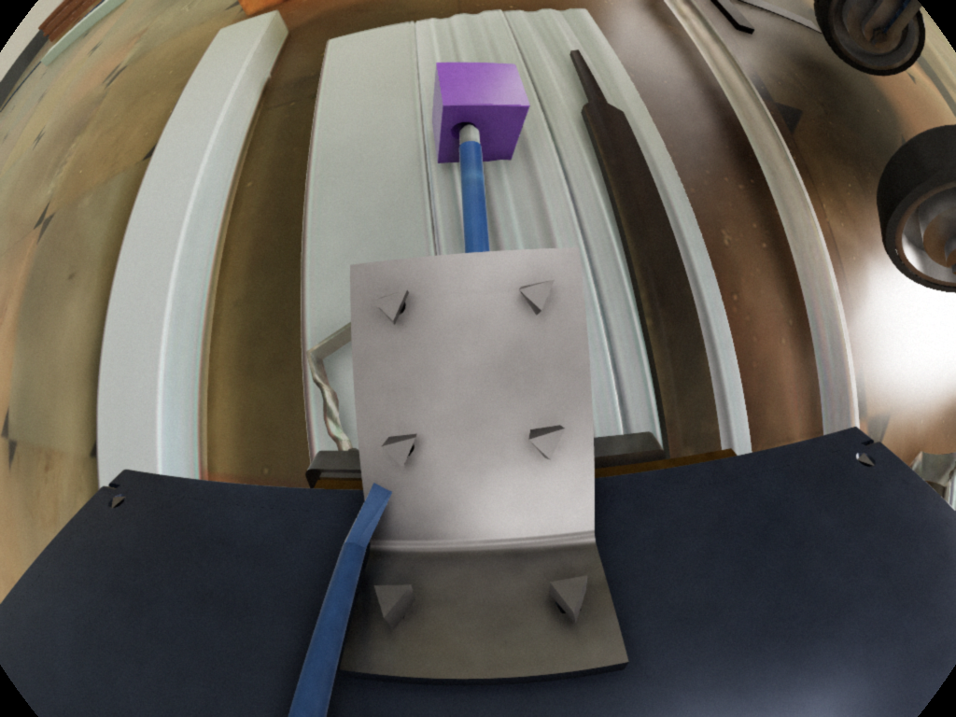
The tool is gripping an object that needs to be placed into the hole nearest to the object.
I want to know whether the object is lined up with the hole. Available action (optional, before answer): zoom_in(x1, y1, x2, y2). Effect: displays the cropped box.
zoom_in(420, 80, 520, 180)
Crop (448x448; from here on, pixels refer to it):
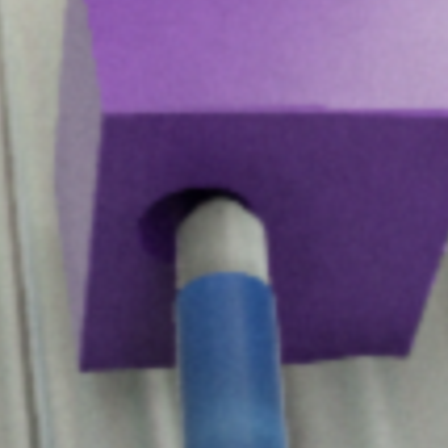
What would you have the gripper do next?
Swing the object's tail end 5 deg right and 3 deg towards the camera, pivoting on its leading end. Shift the object 2 mm left and 4 mm away from the camera. Then push it straight in.
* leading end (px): (218, 213)
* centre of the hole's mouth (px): (197, 227)
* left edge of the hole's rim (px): (136, 238)
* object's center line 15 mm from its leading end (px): (226, 324)
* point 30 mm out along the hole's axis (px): (237, 441)
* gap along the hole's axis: 3 mm
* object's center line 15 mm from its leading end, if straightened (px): (239, 317)
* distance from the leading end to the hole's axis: 5 mm
